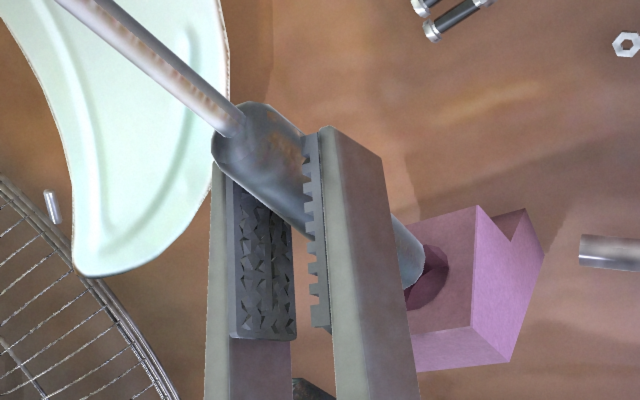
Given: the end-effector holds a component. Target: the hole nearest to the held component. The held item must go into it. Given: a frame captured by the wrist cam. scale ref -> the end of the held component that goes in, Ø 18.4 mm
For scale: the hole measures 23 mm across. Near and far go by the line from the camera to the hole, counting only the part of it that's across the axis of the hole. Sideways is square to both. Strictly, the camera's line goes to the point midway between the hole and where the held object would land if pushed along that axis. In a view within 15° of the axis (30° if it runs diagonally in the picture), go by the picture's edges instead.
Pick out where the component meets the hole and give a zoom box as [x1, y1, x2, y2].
[370, 220, 490, 340]
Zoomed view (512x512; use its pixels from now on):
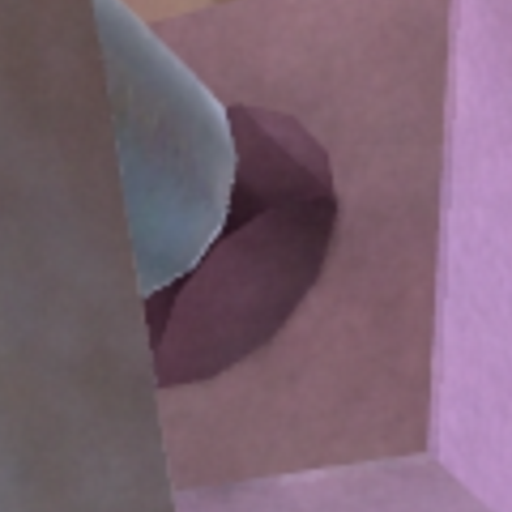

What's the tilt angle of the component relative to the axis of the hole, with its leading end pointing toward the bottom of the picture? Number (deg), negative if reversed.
-1.6

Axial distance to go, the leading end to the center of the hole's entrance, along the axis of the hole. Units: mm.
7.9 mm

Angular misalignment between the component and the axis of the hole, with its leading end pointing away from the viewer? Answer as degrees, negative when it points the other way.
15.0

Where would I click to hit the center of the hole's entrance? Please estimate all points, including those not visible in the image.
(193, 243)

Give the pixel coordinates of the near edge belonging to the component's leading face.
(210, 265)

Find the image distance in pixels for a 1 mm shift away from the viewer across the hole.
10.1

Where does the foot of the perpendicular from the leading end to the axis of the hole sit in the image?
(132, 186)

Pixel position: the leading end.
(131, 194)

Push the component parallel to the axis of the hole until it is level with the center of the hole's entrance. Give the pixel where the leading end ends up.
(193, 251)

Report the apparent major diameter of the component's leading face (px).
233 px

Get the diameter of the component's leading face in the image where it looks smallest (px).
200 px
